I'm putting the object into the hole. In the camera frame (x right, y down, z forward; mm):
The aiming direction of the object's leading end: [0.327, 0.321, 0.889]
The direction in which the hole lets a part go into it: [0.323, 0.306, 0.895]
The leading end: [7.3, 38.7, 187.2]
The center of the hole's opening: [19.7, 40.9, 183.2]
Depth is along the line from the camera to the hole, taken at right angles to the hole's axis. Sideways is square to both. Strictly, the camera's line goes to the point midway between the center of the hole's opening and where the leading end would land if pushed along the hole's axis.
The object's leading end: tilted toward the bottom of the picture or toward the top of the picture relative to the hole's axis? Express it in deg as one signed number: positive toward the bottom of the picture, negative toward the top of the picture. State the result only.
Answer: 1
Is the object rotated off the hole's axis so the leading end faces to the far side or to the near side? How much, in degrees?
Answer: near side, 1°
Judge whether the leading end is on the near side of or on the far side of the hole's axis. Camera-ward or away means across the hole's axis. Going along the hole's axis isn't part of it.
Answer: far side
